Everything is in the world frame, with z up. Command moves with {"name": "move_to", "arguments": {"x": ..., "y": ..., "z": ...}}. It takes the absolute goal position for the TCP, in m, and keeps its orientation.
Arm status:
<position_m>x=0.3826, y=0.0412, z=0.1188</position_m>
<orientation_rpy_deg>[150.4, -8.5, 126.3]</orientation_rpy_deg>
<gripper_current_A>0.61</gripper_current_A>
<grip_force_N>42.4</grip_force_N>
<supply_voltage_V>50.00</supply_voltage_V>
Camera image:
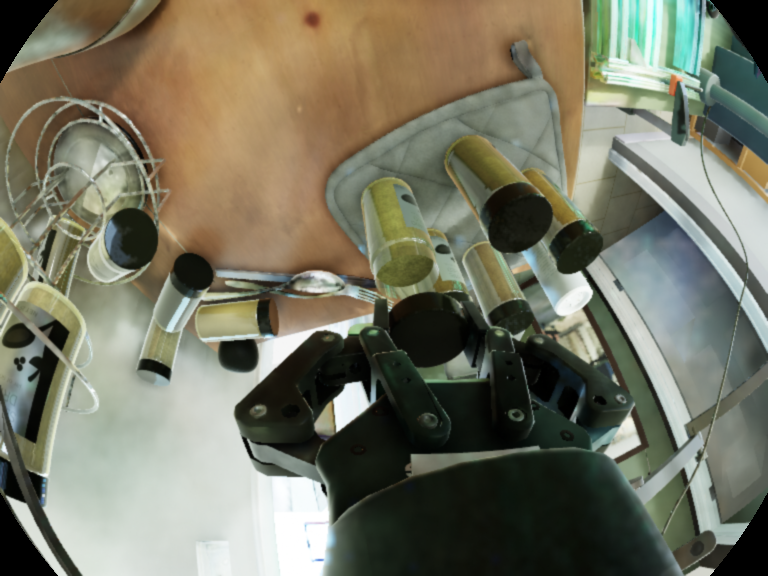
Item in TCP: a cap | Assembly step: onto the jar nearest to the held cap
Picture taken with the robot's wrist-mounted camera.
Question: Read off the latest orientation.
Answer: [150.4, -8.5, 126.3]
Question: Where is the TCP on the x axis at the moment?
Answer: 0.3826
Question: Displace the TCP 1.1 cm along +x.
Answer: {"name": "move_to", "arguments": {"x": 0.3936, "y": 0.0412, "z": 0.1188}}
